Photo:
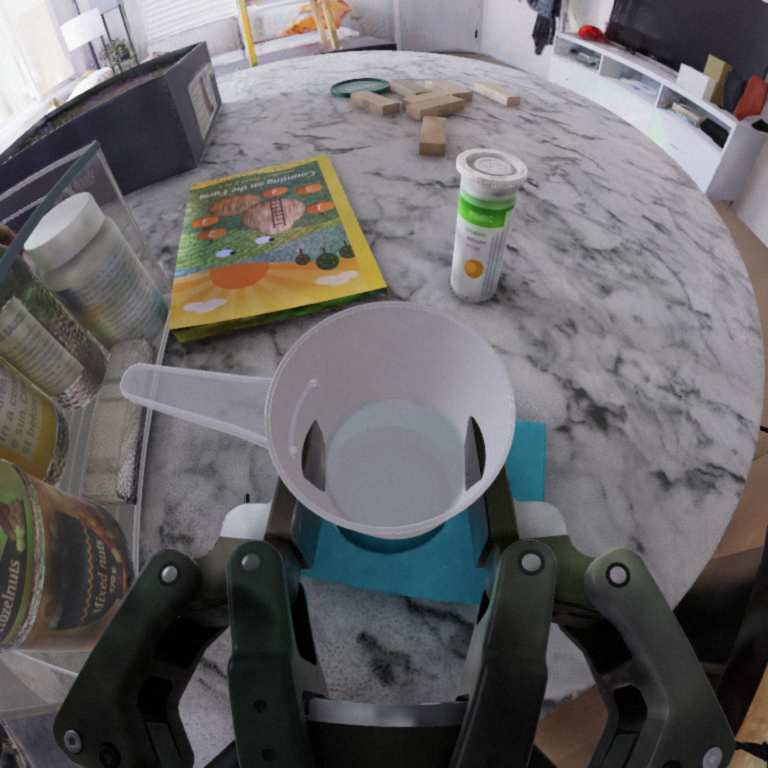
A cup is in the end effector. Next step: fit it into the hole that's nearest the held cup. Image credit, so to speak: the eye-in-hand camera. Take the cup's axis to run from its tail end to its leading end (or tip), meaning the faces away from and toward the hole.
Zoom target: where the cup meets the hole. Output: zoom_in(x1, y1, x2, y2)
zoom_in(240, 360, 550, 670)
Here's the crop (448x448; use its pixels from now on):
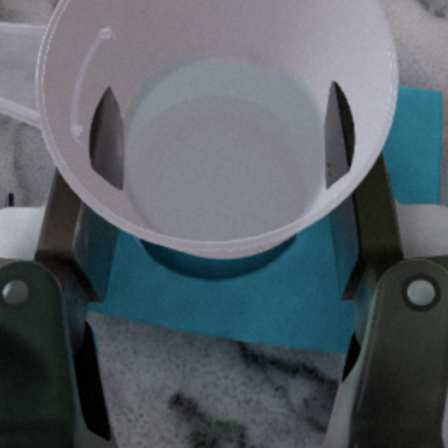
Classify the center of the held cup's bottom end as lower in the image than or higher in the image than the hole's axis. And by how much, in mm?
0.6 mm lower
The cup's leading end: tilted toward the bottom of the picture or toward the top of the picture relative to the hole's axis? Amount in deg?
5° up
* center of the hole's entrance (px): [215, 183]
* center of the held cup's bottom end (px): [224, 150]
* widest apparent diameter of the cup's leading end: 214 px
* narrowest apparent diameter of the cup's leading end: 206 px
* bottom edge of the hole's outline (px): [216, 280]
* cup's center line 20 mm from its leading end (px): [221, 124]
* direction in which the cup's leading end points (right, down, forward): [0.06, 0.42, 0.90]
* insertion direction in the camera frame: [0.04, 0.50, 0.87]
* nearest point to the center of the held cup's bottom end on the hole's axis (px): [211, 148]
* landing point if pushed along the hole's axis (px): [226, 185]
